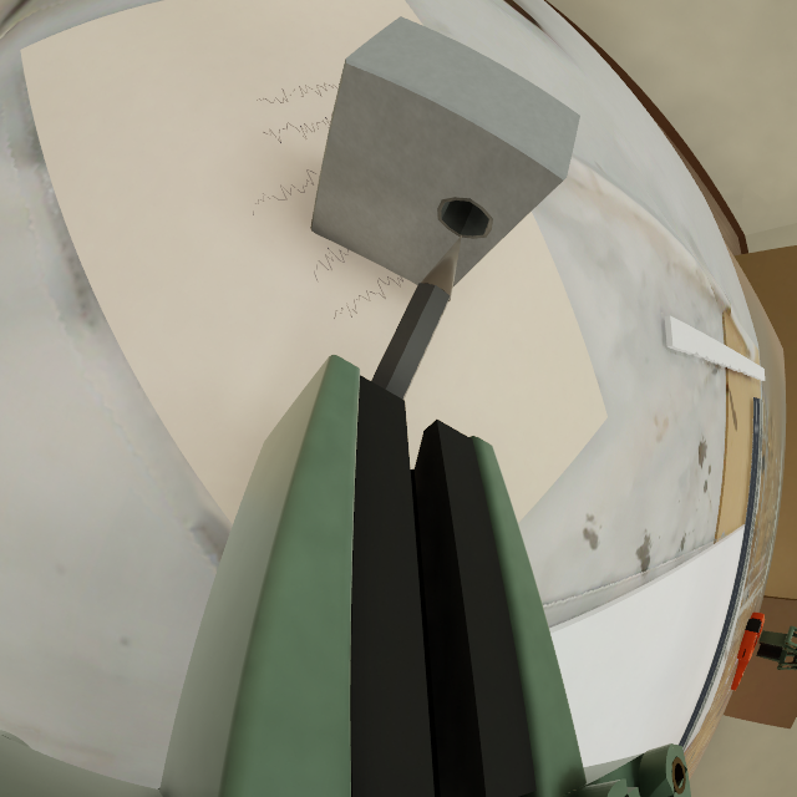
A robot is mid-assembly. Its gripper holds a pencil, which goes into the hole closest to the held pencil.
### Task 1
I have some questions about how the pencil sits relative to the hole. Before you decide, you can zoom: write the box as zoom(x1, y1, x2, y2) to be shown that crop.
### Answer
zoom(330, 150, 570, 390)
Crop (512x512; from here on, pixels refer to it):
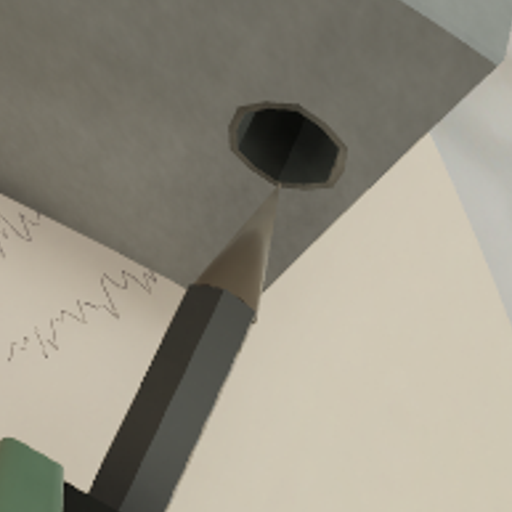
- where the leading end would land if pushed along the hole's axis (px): (290, 161)
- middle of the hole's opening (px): (286, 147)
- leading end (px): (280, 182)
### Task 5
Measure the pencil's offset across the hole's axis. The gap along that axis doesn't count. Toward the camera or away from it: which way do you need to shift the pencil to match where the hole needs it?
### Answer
Toward
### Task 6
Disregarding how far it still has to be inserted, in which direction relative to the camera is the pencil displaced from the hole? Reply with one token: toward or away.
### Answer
away
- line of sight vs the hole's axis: 48°
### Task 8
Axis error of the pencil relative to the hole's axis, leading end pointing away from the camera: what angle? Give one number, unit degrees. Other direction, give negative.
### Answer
-4
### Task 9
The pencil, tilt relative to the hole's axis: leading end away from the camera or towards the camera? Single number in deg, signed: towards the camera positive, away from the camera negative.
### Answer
4
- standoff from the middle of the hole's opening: 3.0 mm
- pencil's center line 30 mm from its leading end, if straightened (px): (162, 450)
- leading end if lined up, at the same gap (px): (277, 168)
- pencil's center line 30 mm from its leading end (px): (150, 454)
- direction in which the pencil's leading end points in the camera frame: [0.41, -0.89, 0.18]
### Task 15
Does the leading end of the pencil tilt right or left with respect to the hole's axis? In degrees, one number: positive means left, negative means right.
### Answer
-1
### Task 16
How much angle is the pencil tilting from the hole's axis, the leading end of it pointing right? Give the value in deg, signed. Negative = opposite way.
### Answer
1
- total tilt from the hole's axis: 5°
